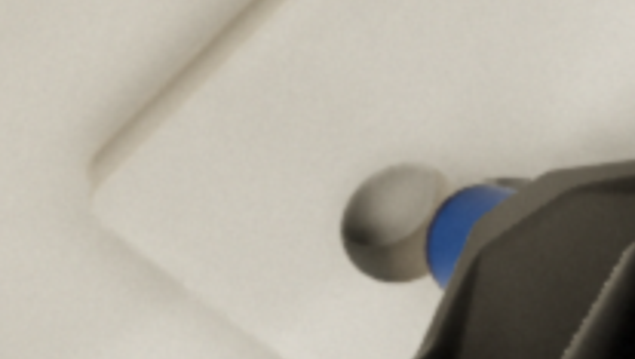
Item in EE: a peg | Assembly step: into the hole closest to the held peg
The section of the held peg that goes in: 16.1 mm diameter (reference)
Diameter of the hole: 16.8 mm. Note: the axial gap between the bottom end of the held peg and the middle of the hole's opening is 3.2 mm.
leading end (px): [479, 243]
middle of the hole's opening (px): [404, 224]
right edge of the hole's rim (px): [465, 215]
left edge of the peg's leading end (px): [423, 253]
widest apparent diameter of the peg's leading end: 120 px
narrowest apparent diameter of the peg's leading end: 107 px
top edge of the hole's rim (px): [402, 164]
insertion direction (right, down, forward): [-0.39, -0.26, 0.88]
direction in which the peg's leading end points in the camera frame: [-0.47, -0.02, 0.88]
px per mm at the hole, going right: 7.4
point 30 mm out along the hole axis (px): [477, 322]
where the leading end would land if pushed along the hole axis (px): [471, 234]
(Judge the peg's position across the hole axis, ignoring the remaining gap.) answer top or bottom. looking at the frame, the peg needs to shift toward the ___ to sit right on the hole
top
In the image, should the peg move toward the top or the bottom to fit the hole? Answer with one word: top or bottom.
top
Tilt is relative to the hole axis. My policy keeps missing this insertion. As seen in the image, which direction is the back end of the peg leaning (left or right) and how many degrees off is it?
Right, 6 degrees
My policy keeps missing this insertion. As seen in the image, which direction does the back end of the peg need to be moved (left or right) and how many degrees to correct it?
Left, 6 degrees
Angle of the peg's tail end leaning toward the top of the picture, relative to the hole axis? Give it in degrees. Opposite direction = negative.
13
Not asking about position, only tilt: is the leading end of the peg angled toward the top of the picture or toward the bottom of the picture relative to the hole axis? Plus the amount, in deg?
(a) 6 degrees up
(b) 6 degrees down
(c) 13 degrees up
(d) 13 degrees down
d
